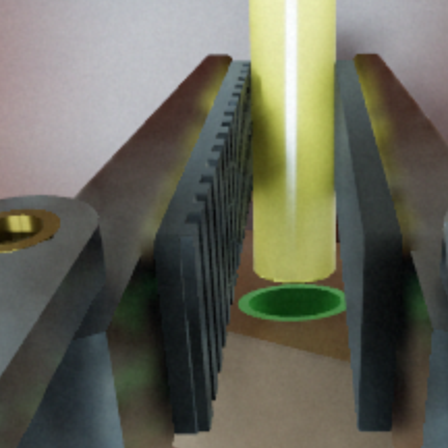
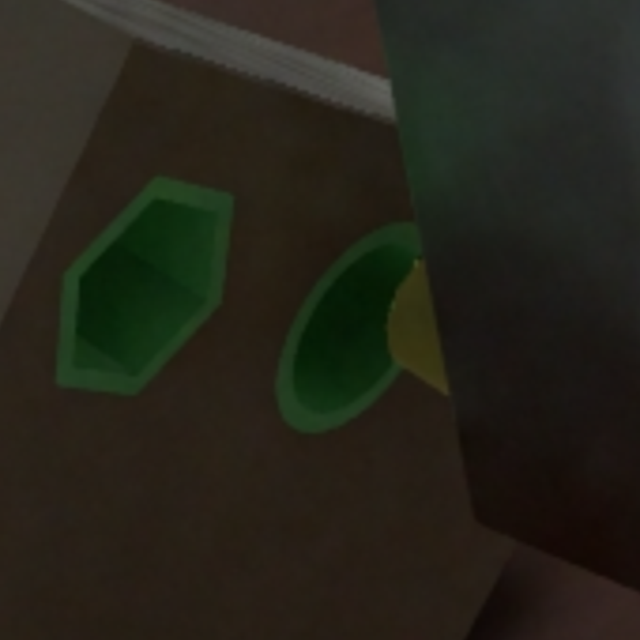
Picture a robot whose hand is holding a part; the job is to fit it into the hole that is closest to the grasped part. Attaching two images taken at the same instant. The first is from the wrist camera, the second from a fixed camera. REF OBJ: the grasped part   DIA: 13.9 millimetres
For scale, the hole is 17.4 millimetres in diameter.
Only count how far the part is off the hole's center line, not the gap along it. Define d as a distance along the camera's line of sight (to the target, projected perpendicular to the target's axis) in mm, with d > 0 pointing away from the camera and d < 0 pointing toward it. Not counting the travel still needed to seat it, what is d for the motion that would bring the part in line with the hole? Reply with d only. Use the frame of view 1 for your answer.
9.3
